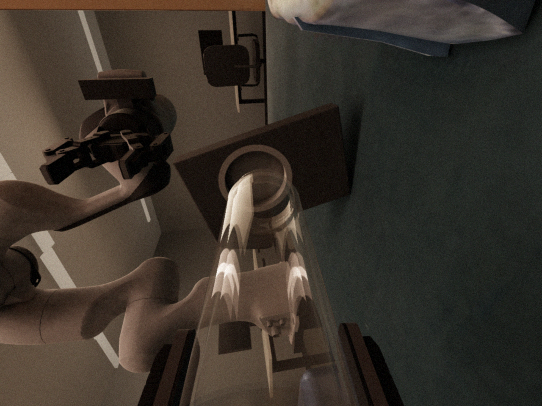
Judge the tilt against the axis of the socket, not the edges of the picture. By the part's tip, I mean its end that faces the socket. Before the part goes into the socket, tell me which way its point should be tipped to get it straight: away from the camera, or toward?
Toward

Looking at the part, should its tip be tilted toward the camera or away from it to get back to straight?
toward

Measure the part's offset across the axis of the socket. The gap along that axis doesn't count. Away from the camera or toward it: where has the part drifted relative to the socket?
Away from it

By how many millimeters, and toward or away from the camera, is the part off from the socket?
15.3 mm away from the camera.

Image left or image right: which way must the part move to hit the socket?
Image left

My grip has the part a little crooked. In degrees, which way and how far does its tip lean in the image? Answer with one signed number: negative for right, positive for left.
-6°
